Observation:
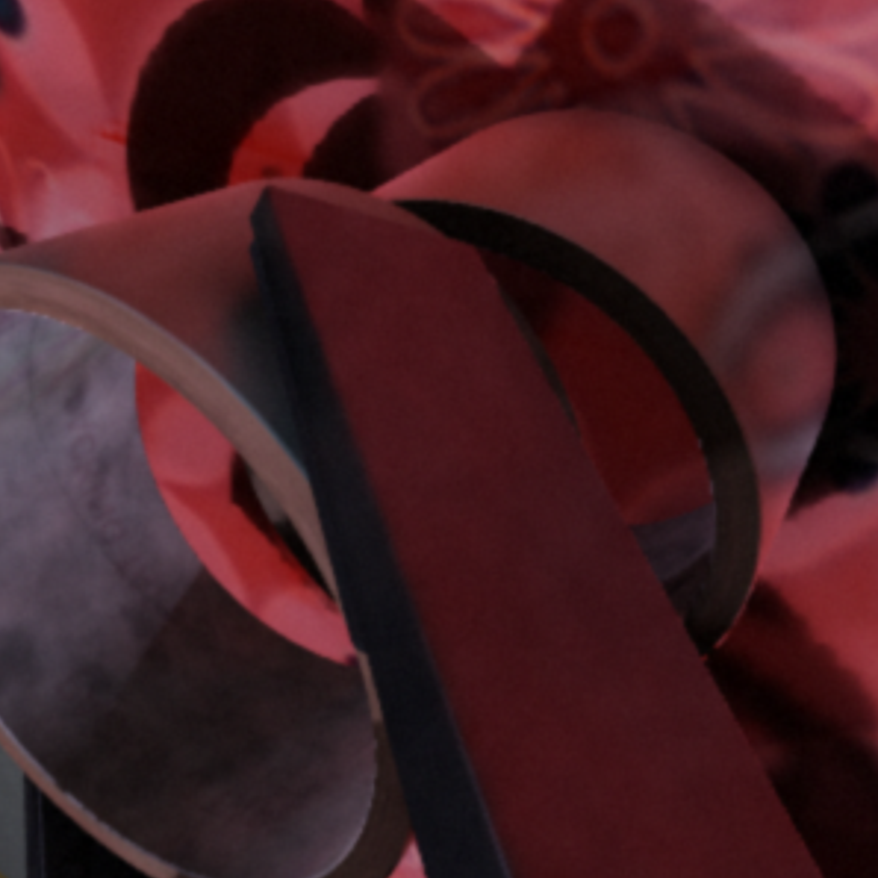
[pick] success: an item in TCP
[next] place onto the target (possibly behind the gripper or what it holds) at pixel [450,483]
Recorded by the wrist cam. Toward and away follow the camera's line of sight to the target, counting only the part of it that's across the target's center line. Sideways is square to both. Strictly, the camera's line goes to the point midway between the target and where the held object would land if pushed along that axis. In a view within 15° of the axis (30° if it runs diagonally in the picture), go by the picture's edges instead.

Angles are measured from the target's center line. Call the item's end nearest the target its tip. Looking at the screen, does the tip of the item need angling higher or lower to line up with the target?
Higher
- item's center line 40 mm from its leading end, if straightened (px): (137, 622)
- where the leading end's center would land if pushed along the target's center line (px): (348, 437)
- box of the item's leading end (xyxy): [115, 177, 590, 695]
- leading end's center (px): (317, 465)
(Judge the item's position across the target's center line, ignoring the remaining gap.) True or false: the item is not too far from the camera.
False
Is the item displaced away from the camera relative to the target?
Yes
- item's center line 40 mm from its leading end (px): (137, 596)
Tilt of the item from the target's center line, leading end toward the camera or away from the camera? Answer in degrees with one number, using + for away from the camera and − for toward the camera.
6
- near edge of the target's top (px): (663, 302)
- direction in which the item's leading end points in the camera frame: [0.56, -0.42, 0.72]
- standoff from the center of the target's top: 0.0091 m
